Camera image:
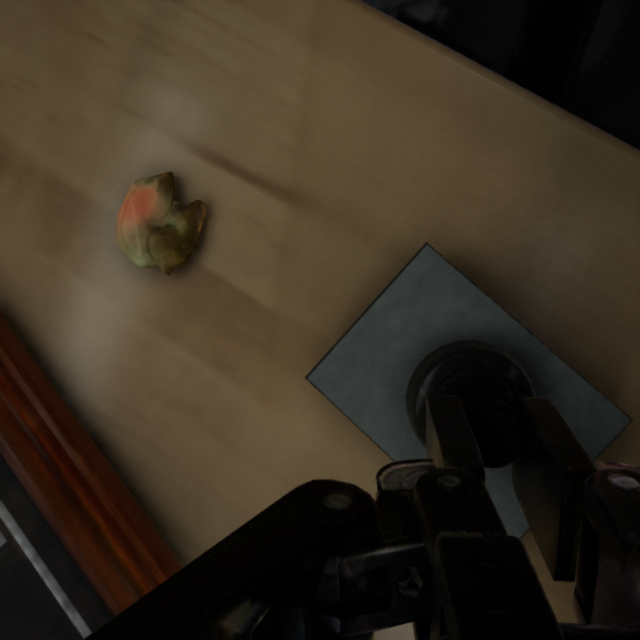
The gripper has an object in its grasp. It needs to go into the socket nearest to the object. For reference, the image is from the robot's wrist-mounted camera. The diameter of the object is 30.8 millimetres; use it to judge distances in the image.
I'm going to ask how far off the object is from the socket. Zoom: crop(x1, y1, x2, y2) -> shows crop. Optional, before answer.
crop(310, 270, 580, 540)
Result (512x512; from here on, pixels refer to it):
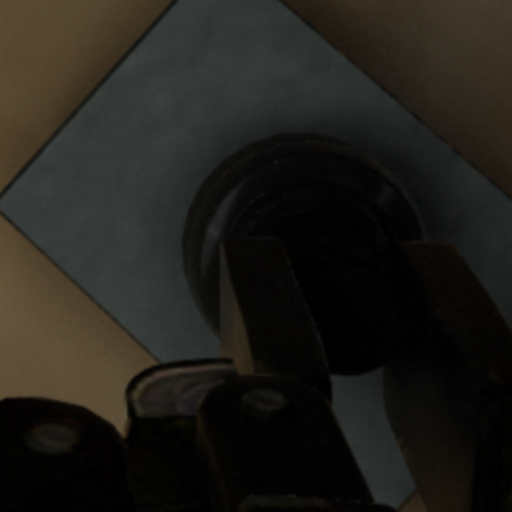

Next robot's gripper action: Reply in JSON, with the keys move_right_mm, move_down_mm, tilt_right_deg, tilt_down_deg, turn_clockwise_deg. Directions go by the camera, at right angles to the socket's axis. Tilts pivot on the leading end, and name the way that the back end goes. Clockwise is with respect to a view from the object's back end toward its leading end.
{"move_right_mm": 1.0, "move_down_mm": 1.4, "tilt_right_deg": -9, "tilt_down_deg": -12, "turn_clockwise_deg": 0}

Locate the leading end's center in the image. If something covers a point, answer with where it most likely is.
(298, 247)

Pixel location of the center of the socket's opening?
(305, 256)

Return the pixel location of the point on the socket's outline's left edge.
(184, 255)

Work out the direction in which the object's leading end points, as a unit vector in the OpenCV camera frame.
[0.03, -0.13, 0.99]

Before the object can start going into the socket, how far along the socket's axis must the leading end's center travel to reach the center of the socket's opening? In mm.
Can't tell exactly when looking along the axis: roughly 0 to 8 mm. A side view would settle it.

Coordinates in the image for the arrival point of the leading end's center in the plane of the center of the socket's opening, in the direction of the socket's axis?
(298, 246)

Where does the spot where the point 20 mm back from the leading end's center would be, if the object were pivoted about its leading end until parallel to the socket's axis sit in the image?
(299, 252)
